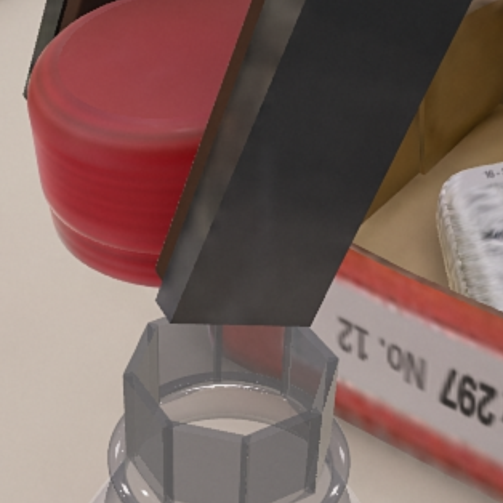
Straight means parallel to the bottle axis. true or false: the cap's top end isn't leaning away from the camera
true
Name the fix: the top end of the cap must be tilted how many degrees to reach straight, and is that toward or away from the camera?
2 degrees away from the camera
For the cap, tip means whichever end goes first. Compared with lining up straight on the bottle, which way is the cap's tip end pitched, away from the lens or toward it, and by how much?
Away from the lens, 2°
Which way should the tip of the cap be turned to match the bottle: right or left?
Left
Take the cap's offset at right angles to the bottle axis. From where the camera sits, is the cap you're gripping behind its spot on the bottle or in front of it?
In front
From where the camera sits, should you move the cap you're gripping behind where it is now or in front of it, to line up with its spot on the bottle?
Behind
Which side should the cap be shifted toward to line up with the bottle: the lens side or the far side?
the far side
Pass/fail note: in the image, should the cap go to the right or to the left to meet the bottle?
To the right
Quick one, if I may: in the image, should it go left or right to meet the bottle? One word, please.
right
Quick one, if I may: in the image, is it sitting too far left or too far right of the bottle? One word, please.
left
